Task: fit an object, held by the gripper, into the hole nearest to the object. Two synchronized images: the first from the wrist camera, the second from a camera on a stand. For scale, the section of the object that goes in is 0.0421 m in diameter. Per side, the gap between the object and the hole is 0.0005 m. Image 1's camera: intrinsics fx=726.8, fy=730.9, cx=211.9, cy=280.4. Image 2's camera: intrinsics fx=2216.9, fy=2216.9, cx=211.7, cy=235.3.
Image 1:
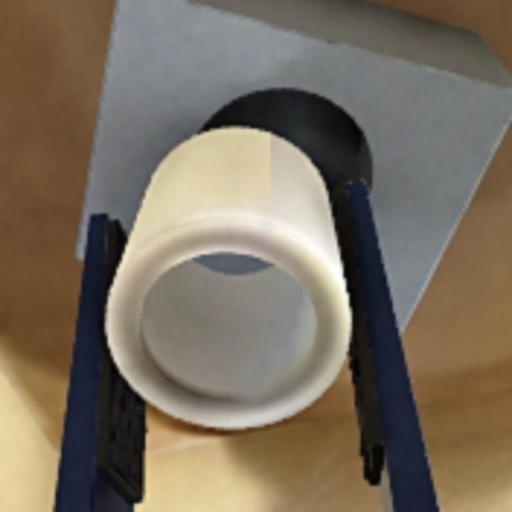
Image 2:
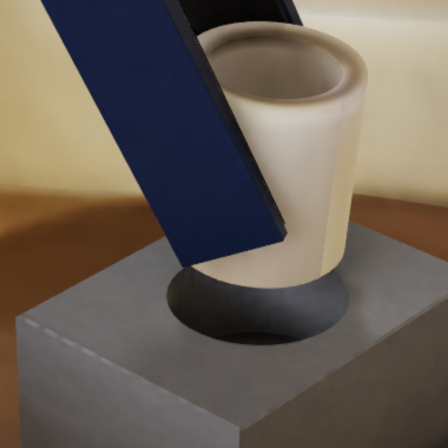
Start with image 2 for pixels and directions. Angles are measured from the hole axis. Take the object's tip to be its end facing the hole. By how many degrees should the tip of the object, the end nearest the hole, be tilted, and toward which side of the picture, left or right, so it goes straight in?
4° to the right
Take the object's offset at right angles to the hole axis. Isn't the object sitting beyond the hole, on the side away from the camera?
Yes
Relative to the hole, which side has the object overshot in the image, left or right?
Left
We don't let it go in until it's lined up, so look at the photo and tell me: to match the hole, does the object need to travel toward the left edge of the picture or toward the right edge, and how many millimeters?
Toward the right edge, 0.6 mm
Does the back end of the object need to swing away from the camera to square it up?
Yes
